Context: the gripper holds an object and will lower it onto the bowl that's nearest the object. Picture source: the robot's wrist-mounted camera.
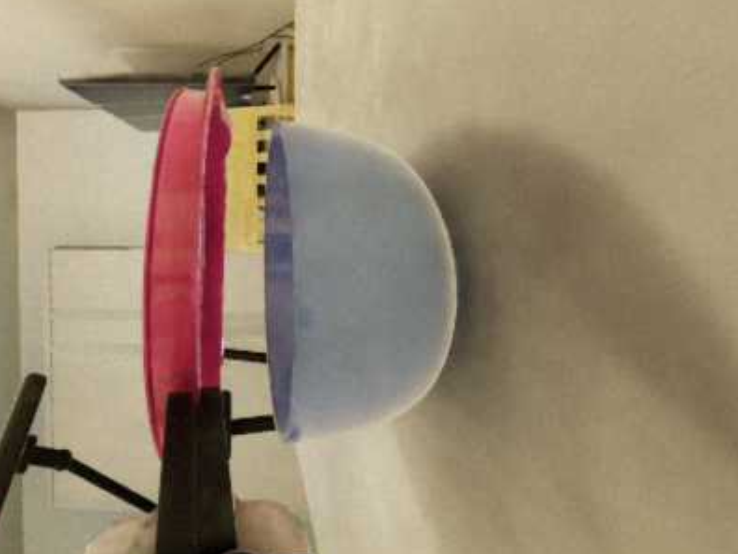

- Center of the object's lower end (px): [230, 258]
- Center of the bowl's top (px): [272, 267]
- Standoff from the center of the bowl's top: 21.4 mm
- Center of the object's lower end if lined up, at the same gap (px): [231, 266]
